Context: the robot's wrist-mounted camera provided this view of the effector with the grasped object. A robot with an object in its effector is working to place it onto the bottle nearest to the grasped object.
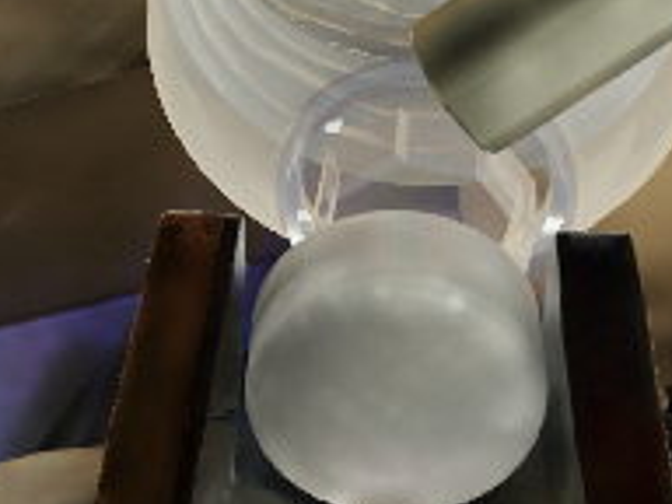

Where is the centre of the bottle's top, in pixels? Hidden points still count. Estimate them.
(420, 247)

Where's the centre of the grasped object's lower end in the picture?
(396, 331)

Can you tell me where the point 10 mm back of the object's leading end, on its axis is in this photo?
(394, 404)

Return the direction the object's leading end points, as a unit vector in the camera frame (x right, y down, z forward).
[0.00, -0.53, 0.85]

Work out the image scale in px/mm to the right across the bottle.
10.7

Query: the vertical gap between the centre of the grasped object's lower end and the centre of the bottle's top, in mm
8

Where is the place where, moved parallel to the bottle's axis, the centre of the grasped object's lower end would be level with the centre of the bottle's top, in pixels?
(399, 277)

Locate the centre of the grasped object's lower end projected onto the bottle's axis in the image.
(418, 301)

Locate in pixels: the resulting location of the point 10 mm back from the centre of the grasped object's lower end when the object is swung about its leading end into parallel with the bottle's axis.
(392, 404)

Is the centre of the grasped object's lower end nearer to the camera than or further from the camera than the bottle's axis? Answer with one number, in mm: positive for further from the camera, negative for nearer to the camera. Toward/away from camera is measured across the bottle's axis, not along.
4

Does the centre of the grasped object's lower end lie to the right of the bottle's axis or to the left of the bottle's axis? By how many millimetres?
2 mm left

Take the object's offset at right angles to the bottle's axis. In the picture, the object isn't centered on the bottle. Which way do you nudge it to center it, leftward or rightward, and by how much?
Rightward, 2 mm

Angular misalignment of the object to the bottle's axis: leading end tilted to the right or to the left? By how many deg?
1.1° left
